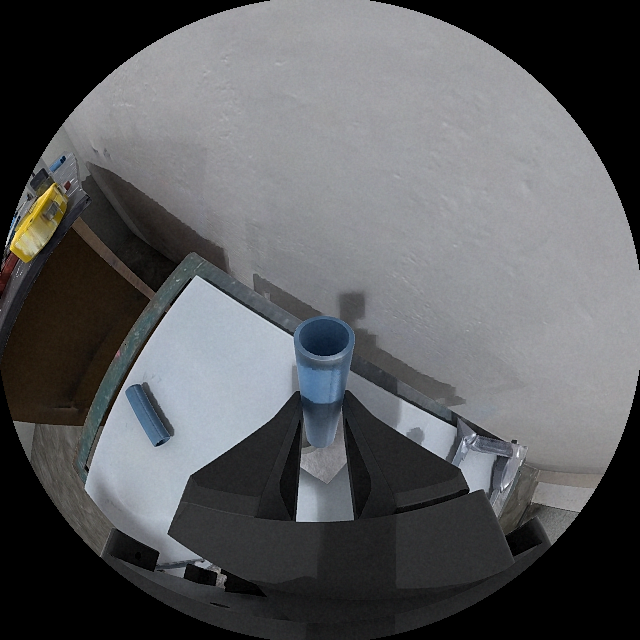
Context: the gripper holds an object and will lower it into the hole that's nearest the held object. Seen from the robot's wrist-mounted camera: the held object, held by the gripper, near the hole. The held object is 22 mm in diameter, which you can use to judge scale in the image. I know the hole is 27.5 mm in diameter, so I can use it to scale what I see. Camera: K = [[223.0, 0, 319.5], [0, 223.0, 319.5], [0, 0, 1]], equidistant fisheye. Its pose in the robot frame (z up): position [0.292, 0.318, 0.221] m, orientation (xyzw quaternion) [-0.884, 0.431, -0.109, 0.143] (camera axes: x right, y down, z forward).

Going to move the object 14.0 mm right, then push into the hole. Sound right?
No. That move goes the wrong way. Tilt the object's tail end 3 degrees right and 27 degrees down in the image, pivoting on its leading end. Move the object 14.0 mm left. Then push it straight in.
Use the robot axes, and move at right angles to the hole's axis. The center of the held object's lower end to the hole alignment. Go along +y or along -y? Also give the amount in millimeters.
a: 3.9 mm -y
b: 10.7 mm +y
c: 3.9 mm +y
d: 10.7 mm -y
b
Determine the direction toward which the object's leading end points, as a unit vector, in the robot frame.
[-0.32, -0.31, -0.89]
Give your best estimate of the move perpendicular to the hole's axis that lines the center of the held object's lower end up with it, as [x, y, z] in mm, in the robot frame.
[-9.2, 10.7, 0.0]
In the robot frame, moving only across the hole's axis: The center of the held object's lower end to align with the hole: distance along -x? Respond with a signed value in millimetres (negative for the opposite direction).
+9.2
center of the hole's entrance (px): (302, 434)
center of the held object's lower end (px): (320, 435)
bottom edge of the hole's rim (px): (302, 450)
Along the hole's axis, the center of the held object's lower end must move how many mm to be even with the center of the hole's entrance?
Can't tell exactly when looking along the axis: about 0 to 19 mm. A side view would settle it.
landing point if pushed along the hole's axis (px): (320, 433)
